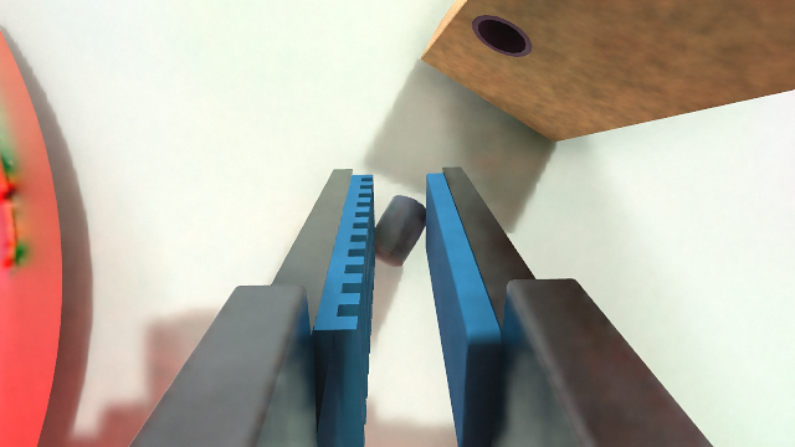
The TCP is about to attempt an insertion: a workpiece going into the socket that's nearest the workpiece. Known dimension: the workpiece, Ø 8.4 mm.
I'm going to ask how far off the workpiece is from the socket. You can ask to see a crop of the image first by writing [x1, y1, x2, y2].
[280, 0, 630, 350]
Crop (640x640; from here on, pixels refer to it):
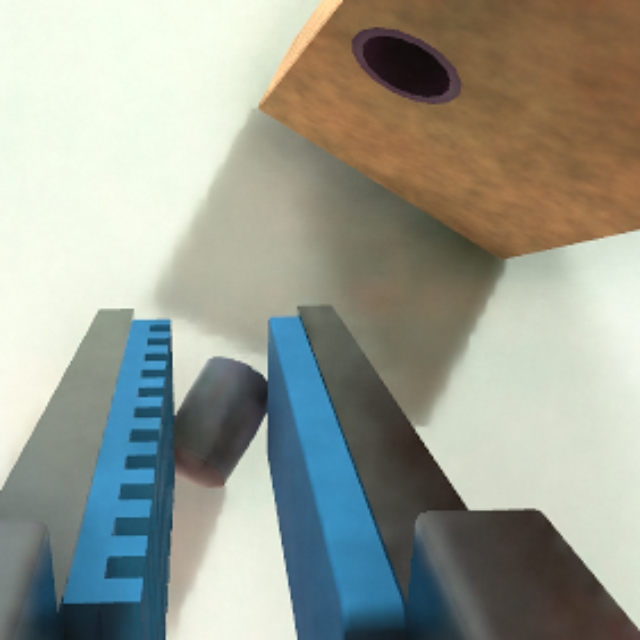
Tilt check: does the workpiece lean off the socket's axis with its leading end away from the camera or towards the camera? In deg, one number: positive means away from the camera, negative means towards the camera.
+21
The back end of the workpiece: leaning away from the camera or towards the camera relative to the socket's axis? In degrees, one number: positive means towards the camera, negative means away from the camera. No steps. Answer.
+21
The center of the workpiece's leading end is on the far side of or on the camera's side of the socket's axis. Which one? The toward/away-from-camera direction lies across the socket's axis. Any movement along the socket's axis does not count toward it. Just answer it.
Far side
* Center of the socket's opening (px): (405, 67)
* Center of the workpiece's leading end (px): (242, 377)
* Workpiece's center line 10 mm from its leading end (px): (199, 452)
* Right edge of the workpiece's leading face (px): (276, 396)
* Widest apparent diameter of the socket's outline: 95 px
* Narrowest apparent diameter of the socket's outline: 47 px
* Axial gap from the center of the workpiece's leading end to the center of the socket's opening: 35.4 mm
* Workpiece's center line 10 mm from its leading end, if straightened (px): (199, 458)
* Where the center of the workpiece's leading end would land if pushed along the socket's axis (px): (393, 92)
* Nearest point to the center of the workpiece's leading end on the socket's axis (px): (243, 372)
